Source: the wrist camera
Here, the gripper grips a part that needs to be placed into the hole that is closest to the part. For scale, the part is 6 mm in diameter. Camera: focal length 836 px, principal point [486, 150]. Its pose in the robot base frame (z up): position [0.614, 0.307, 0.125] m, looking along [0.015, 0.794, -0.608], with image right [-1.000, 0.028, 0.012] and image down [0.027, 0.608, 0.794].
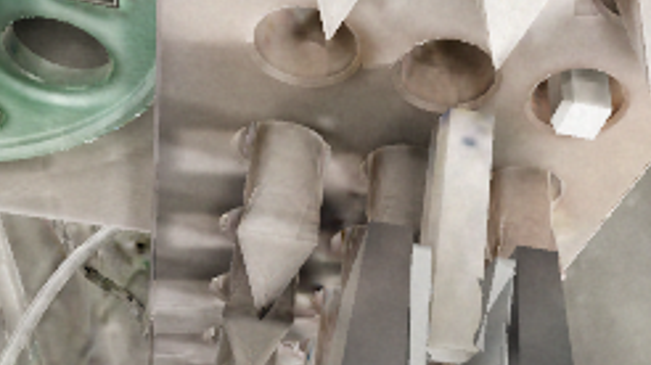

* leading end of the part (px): [461, 122]
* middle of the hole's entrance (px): [447, 77]
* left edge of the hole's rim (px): [396, 76]
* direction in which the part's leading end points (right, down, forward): [0.06, -0.89, 0.46]
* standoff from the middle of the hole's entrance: 6.9 mm
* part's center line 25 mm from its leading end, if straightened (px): [460, 322]
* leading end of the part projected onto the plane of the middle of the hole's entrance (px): [461, 77]
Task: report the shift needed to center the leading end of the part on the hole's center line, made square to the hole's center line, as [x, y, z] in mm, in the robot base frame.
[1.8, -0.2, 0.0]
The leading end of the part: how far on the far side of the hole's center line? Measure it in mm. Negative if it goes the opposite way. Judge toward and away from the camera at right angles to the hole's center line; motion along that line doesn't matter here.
0.0
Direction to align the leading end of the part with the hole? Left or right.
left
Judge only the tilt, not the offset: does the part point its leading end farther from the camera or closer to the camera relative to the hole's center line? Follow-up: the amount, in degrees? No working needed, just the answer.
closer, 10°
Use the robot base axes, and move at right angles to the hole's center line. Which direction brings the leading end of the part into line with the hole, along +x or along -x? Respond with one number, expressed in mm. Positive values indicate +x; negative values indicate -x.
1.8
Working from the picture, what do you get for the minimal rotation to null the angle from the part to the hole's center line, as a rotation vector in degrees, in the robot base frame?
[10, -5, 0]
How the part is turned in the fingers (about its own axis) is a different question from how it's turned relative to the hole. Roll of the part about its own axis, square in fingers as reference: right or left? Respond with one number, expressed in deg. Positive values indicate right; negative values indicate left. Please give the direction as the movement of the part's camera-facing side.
0
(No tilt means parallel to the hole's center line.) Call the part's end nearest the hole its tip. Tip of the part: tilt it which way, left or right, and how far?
4° to the left
